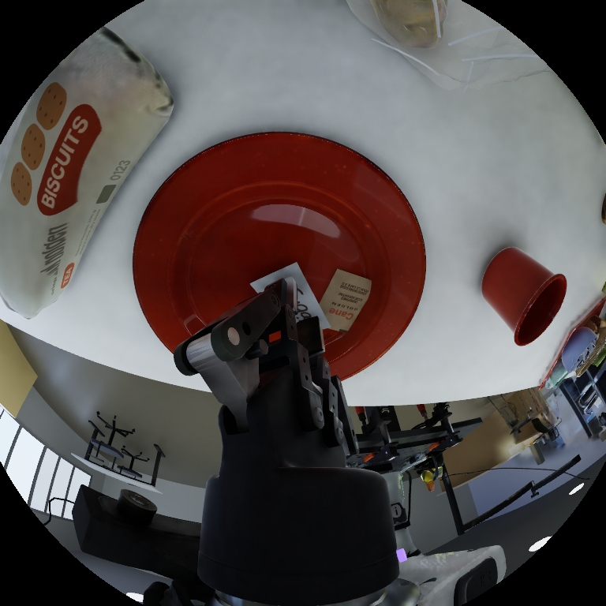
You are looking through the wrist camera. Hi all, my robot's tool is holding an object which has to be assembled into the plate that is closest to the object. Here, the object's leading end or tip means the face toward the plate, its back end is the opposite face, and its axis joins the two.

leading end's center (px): [293, 303]
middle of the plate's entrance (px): [278, 299]
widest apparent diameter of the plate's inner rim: 280 px
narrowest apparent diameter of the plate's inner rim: 248 px
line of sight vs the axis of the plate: 35°
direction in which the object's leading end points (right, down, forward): [0.16, -0.64, 0.75]
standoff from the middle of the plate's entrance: 7.0 mm
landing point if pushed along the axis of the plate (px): [293, 298]

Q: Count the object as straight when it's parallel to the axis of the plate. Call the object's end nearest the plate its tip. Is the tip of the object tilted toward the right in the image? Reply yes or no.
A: yes

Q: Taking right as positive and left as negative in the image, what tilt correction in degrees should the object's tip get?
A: -13°

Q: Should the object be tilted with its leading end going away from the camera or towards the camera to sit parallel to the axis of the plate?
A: away

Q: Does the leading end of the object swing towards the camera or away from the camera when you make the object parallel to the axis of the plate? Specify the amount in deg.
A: 5° away

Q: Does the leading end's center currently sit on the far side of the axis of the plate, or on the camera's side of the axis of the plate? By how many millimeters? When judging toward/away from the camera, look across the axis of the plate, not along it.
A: 0.4 mm to the camera's side
